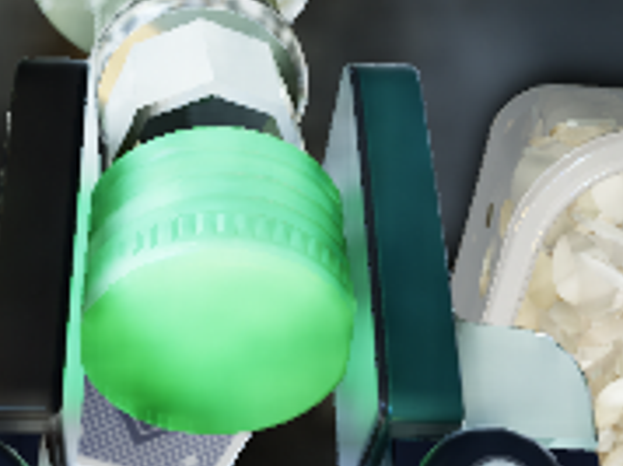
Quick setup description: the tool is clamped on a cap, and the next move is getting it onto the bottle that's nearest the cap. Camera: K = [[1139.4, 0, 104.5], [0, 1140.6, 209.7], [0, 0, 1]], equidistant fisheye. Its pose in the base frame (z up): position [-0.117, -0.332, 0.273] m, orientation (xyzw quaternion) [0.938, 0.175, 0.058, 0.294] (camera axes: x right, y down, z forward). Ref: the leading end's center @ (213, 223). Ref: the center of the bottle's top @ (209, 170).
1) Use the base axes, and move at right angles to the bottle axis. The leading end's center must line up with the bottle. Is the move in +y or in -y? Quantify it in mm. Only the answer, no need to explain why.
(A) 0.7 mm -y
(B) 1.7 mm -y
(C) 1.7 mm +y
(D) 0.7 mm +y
C
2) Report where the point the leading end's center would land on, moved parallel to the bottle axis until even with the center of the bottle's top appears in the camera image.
(208, 185)
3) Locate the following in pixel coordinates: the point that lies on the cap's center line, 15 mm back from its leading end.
(218, 335)
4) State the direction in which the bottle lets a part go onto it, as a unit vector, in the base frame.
[0.00, 0.00, -1.00]
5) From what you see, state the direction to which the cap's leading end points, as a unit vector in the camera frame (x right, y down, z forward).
[0.04, -0.65, 0.76]
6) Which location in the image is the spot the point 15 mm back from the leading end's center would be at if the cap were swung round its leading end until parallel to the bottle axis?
(227, 323)
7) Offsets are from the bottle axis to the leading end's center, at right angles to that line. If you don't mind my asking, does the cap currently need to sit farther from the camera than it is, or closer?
closer
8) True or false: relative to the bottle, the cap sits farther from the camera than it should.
True
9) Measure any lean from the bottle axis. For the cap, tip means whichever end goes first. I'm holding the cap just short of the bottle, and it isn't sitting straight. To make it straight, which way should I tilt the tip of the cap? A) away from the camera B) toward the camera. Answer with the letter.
A
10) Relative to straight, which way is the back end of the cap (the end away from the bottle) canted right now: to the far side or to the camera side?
Far side
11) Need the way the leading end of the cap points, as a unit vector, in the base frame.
[0.01, 0.11, -0.99]
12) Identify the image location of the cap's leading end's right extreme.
(343, 210)
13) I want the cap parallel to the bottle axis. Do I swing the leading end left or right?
Left
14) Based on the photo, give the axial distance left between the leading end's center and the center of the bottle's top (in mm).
6.6 mm
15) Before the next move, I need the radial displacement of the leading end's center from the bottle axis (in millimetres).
1.9 mm
